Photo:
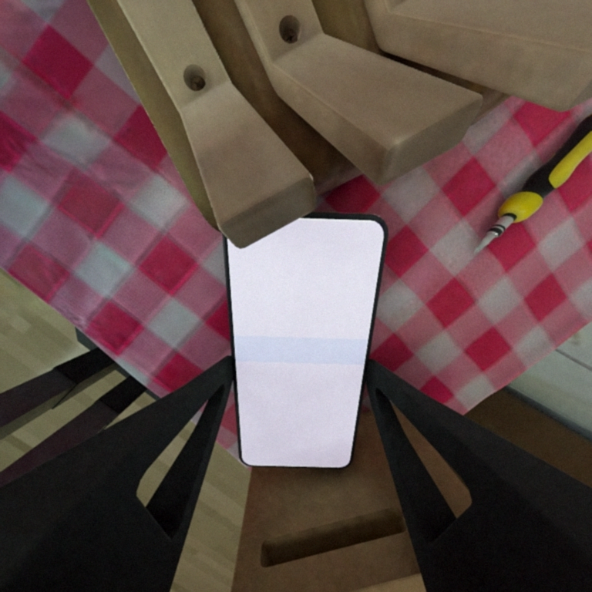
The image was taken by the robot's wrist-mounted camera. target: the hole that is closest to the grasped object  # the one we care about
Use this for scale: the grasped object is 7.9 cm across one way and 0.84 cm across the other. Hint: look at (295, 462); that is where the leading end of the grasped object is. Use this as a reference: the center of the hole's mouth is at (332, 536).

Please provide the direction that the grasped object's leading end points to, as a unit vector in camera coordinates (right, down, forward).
[-0.03, 0.97, 0.26]

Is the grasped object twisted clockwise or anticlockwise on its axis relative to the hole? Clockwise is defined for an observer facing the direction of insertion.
clockwise

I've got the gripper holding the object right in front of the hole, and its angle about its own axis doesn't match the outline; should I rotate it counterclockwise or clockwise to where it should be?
Rotate it 4° counterclockwise.

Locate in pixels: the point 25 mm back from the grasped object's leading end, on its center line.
(296, 435)

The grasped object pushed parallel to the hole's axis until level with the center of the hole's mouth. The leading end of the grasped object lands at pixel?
(299, 473)

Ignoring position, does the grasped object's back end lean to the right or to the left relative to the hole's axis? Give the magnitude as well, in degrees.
14° right

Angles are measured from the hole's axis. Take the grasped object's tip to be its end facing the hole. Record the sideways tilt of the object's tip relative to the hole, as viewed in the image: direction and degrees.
Left, 14°

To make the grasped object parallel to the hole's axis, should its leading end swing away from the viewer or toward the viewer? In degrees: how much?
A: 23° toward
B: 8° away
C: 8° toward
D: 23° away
C

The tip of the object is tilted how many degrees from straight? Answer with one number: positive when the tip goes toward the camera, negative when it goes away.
-8°

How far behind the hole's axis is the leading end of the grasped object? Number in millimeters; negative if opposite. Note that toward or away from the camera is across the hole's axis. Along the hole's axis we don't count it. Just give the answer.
35

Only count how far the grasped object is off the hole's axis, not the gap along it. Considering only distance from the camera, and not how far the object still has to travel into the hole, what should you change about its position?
Move it closer to the camera

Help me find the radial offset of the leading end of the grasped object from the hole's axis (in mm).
36
